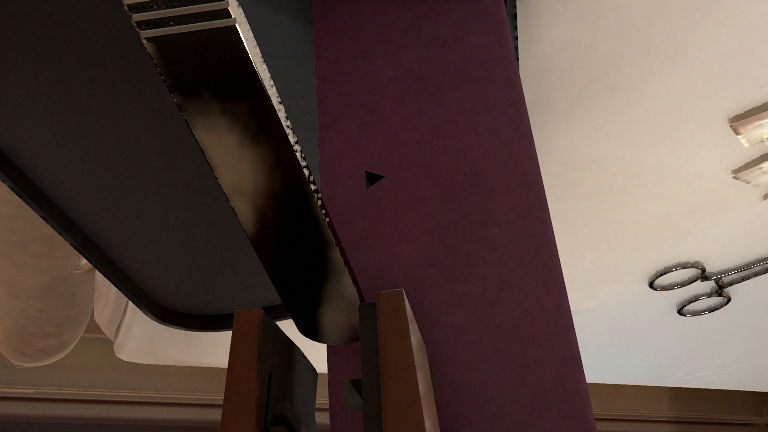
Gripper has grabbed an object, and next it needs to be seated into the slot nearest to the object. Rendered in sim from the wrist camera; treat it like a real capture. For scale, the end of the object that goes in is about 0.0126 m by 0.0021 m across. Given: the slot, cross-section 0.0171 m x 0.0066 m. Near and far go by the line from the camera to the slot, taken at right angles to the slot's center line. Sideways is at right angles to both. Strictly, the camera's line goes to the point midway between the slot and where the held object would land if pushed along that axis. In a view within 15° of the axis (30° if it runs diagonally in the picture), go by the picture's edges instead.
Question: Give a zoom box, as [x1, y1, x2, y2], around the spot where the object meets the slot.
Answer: [230, 162, 500, 432]
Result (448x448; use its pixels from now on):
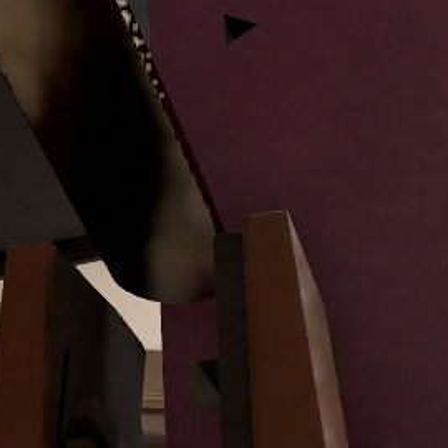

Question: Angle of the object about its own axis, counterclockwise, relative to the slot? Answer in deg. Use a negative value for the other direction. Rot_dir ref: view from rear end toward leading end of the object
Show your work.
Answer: Across its leading end, its midline runs from (148, 297) to (225, 291)
Matched to the slot, that would run from (148, 300) to (225, 289)
So it's rolled about 4° clockwise
=> -4

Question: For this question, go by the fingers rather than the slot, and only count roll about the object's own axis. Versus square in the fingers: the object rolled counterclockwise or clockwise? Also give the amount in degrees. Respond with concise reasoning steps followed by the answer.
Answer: Across its leading end, its midline runs from (148, 297) to (225, 291)
Square in the fingers, that would run from (148, 299) to (225, 290)
So it's rolled about 3° clockwise
=> Clockwise, 3 degrees

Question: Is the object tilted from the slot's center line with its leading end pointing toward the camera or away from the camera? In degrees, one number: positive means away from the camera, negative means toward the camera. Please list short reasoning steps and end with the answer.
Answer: If it were straight, the object would be seen about 26° from end-on
It's seen about 31° from end-on
Its rear end leans 31 - 26 = 5° away from the camera, so its leading end points toward the camera
=> -5

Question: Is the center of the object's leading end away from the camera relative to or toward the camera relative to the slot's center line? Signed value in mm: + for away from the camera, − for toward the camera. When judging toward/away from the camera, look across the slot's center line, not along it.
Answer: -0.2

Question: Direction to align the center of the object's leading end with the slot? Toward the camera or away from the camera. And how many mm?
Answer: Away, 0.2 mm
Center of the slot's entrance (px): (264, 376)
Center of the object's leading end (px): (187, 294)
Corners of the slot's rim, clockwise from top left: (196, 361), (328, 342), (334, 393), (199, 411)
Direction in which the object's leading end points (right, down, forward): [0.18, 0.59, 0.79]
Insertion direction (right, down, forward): [0.19, 0.50, 0.84]
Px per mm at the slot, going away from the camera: 7.6
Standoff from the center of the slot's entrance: 32.1 mm
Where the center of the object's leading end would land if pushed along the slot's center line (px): (246, 389)
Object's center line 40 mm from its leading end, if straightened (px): (70, 107)
